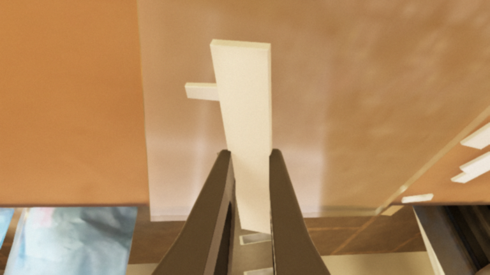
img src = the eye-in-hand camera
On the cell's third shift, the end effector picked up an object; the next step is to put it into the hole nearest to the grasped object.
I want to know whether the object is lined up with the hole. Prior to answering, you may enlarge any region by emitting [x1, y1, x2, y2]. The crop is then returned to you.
[200, 150, 300, 250]
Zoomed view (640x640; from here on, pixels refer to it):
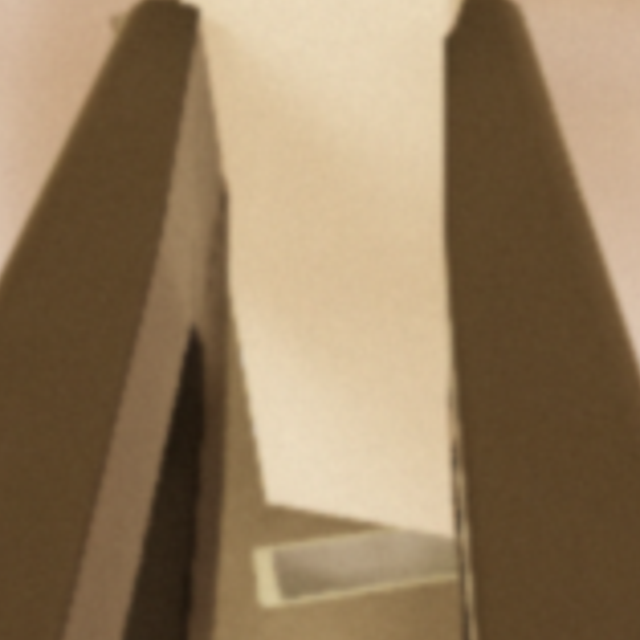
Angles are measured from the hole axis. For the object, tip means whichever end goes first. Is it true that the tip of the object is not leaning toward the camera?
No
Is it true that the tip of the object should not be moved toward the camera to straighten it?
Yes
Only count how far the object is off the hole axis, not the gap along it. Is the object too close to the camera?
No.
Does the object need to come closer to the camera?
Yes.
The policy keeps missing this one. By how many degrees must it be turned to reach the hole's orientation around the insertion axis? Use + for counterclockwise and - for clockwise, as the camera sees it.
21°
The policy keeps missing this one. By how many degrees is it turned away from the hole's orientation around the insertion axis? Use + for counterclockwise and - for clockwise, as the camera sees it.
-21°
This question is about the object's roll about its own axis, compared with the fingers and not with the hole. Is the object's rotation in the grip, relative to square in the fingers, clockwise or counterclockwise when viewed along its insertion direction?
Clockwise
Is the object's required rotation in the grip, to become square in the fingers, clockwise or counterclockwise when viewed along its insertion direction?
Counterclockwise
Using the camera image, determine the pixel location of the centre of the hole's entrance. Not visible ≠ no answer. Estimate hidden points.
(379, 559)
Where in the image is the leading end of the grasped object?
(366, 504)
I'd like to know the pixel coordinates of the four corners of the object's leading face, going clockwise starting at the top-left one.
(274, 467), (469, 504), (462, 542), (264, 503)
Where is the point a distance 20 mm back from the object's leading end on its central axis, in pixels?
(348, 339)
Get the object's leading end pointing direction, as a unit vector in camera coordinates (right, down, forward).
[0.08, 0.68, 0.73]
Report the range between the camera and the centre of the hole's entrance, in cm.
13.9 cm
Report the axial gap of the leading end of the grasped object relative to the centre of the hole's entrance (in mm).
2
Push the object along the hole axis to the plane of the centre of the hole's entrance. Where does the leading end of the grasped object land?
(368, 519)
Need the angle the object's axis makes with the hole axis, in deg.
5
